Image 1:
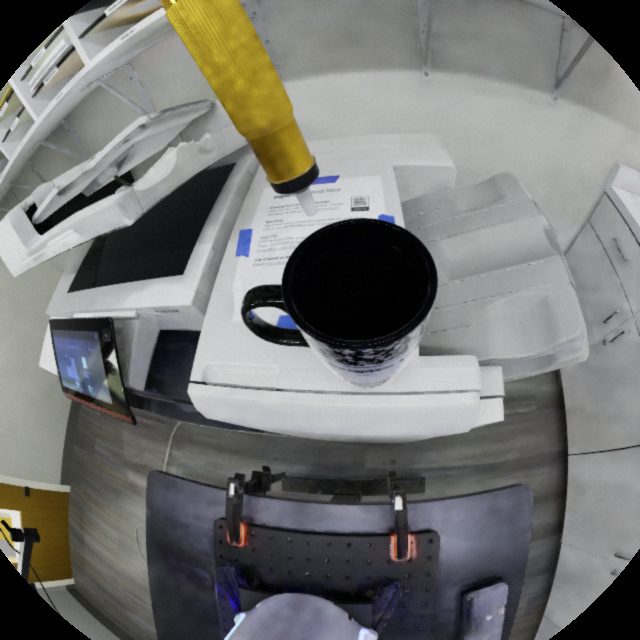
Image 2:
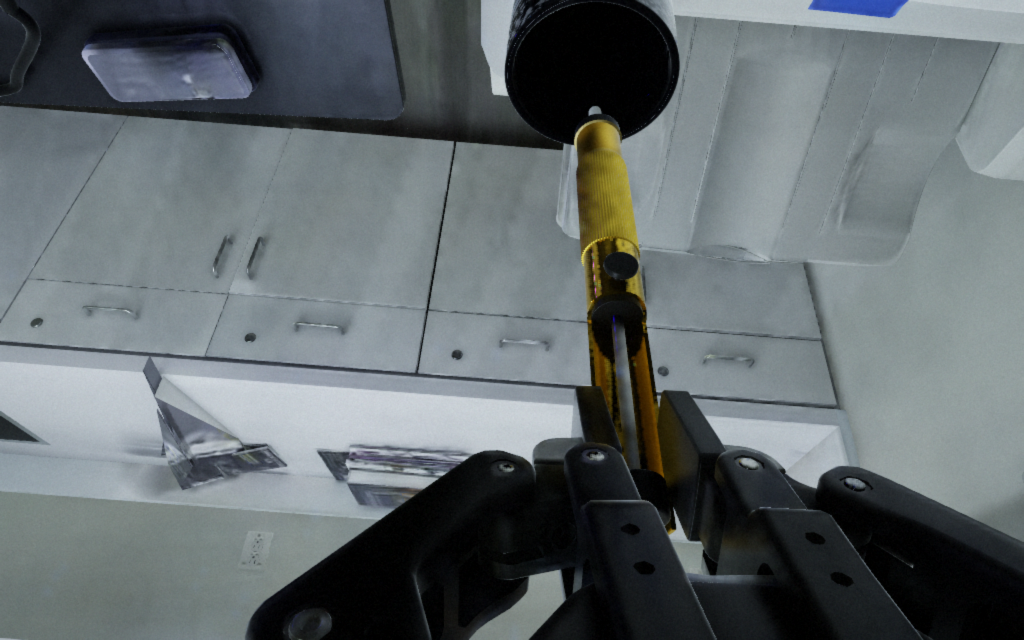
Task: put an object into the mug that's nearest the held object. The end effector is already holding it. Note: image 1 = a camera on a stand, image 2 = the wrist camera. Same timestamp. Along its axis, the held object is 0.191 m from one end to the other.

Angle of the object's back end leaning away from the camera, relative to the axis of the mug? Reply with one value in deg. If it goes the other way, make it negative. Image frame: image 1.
4
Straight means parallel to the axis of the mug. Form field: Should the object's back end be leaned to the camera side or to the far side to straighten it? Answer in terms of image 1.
The back end should be leaned 4° to the camera side.
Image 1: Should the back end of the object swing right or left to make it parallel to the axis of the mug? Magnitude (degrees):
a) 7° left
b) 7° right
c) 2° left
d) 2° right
b
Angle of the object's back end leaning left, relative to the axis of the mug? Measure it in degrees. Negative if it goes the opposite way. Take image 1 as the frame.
7
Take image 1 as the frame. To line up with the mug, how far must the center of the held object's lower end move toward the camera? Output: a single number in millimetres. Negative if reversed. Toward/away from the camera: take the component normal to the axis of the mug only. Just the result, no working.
3.0
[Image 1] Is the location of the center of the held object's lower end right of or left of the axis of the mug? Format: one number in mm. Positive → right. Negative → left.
-15.2
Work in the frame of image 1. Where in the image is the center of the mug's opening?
(358, 271)
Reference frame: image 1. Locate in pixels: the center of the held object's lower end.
(312, 212)
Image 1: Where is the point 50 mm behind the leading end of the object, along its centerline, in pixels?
(259, 107)
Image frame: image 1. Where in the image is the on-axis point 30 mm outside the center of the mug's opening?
(352, 233)
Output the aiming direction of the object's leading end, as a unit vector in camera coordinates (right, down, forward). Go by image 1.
[0.33, 0.46, 0.82]
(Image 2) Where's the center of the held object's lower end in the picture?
(594, 111)
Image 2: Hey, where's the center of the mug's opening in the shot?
(590, 79)
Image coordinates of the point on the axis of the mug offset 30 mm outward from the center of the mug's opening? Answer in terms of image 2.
(589, 118)
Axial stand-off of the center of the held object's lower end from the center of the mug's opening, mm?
44.4 mm
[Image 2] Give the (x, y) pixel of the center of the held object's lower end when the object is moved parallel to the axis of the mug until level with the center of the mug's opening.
(595, 52)
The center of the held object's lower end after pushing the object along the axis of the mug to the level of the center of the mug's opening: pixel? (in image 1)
(330, 272)
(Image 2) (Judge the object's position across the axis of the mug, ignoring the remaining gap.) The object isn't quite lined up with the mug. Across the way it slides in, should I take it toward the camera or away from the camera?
away
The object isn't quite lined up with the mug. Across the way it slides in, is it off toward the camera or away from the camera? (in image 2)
toward
